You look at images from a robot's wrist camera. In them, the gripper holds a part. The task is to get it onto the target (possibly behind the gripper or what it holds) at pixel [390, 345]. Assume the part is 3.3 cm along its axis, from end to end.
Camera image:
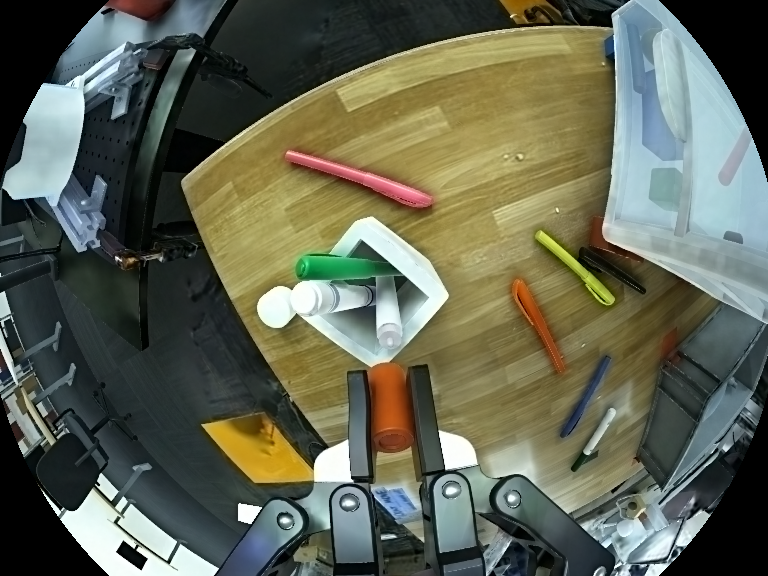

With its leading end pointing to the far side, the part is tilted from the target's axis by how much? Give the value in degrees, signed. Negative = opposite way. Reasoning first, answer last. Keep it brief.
Leading end at [385, 376]
30 mm back along its center line: [391, 435]
If it were straight, that would be at [382, 428]
The difference has a component of 6.9 px to the far side
At about 2.05 px/mm, that's 6.9 / 2.05 = 3.4 mm
Its rear end leans asin(3.4 / 30) = 7° that way, so its leading end points to the near side
=> -7

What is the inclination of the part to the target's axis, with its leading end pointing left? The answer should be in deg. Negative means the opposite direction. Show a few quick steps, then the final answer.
Leading end at [385, 376]
30 mm back along its center line: [391, 435]
If it were straight, that would be at [382, 428]
The difference has a component of 10.0 px right
At about 3.11 px/mm, that's 10.0 / 3.11 = 3.2 mm
Its rear end leans asin(3.2 / 30) = 6° that way, so its leading end points left
=> +6

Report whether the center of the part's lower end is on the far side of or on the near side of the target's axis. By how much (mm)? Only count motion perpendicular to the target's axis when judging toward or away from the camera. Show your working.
Leading end at [385, 376], target at [390, 345]
Gap along the axis ≈ 31.1 mm
Pushed straight on, it lands at [387, 342]
Its miss has a component of 3.3 px to the near side
Scale that way ≈ 1.72 px/mm
Offset = 3.3 / 1.72 = 1.9 mm
=> near side, 1.9 mm
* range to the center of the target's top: 14.2 cm
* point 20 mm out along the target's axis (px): [389, 366]
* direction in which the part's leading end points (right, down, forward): [-0.06, -0.39, 0.92]
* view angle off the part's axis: 42 degrees
